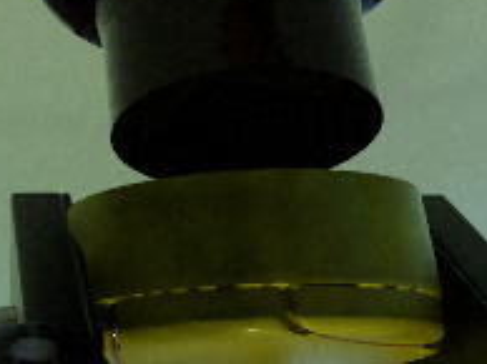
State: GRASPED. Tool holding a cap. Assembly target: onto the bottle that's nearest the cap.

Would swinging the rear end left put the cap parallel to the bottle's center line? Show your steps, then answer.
Leading end at (239, 207)
10 mm back along its center line: (249, 297)
If it were straight, that would be at (252, 292)
The difference has a component of 3.0 px left
At about 9.23 px/mm, that's 3.0 / 9.23 = 0.3 mm
Its rear end leans asin(0.3 / 10) = 2° that way, so its leading end points right
Answer: No

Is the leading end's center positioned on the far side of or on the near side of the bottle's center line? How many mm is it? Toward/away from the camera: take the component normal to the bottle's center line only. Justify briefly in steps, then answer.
Leading end at (239, 207), bottle at (244, 132)
Gap along the axis ≈ 10.5 mm
Pushed straight on, it lands at (227, 124)
Its miss has a component of 9.4 px to the near side
Scale that way ≈ 3.8 px/mm
Offset = 9.4 / 3.8 = 2.5 mm
Answer: Near side, 2.5 mm

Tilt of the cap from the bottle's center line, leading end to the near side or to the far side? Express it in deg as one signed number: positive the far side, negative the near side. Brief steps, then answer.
If it were straight, the cap would be seen about 67° from end-on
It's seen about 79° from end-on
Its rear end leans 79 - 67 = 12° to the far side, so its leading end points to the near side
Answer: -12

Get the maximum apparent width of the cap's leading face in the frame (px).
352 px

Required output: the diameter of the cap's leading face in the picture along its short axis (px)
66 px
